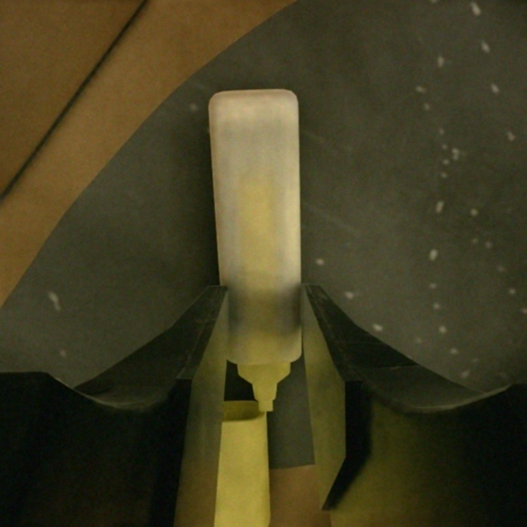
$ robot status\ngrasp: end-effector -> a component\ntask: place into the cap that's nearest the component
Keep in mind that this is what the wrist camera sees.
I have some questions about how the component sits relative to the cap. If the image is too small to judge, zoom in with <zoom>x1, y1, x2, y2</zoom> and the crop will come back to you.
<zoom>130, 287, 370, 527</zoom>
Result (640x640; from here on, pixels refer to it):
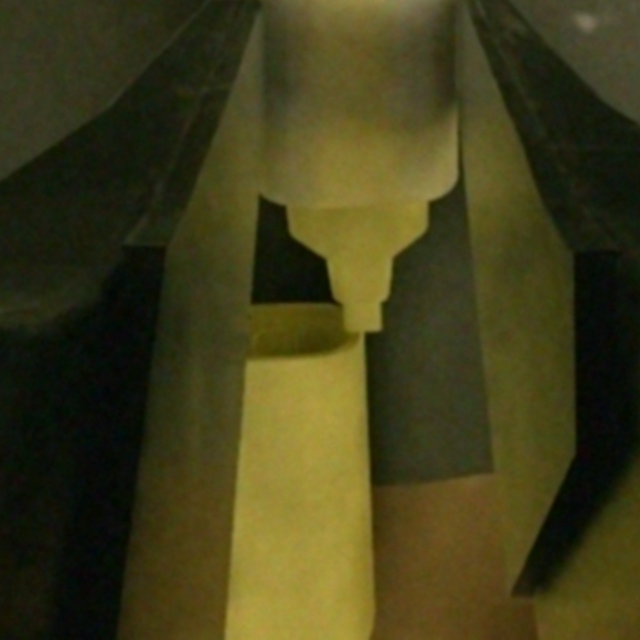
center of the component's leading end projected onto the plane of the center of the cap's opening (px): [363, 338]
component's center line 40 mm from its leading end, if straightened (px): [347, 13]
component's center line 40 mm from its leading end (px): [351, 39]
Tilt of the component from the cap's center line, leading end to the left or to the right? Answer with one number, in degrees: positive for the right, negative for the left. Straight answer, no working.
0
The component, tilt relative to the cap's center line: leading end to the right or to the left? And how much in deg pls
0°
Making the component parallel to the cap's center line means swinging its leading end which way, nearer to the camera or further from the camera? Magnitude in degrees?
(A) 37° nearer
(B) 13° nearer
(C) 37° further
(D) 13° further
B
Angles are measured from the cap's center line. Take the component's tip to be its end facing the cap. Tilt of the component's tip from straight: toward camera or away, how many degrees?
Away, 13°
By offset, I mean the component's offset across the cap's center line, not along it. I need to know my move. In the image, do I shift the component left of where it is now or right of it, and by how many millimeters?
Left of it, 11.7 mm
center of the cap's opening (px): [269, 331]
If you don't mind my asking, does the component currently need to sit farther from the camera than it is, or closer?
farther
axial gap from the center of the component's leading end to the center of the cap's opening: 1.3 mm
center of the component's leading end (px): [362, 328]
